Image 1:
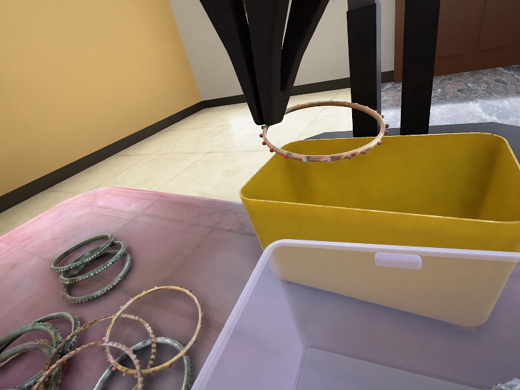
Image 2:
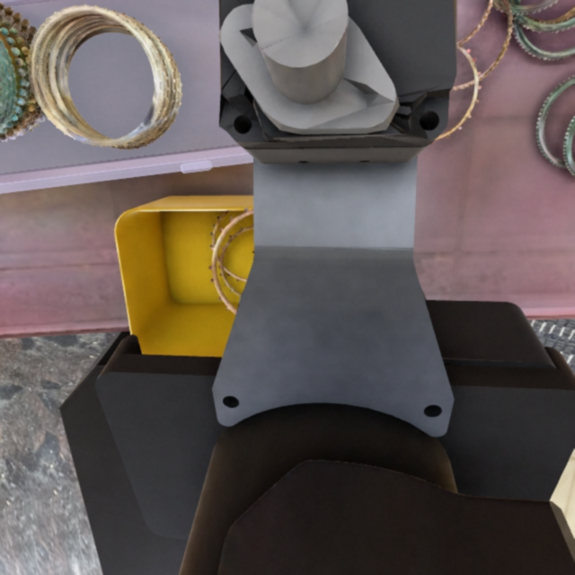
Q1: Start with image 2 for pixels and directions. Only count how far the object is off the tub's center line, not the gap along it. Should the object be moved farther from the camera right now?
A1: Yes
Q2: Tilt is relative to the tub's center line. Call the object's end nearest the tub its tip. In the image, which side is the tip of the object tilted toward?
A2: Right
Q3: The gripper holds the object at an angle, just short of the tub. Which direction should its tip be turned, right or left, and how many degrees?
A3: Left, 10 degrees
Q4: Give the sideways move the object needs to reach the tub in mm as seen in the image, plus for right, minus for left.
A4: -11.9 mm
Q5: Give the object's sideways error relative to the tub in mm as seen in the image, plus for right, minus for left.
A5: +11.9 mm
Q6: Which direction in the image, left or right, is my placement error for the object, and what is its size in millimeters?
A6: Right, 11.9 mm
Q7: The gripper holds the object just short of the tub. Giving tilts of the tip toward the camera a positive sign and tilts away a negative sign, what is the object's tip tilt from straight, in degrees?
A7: -6°
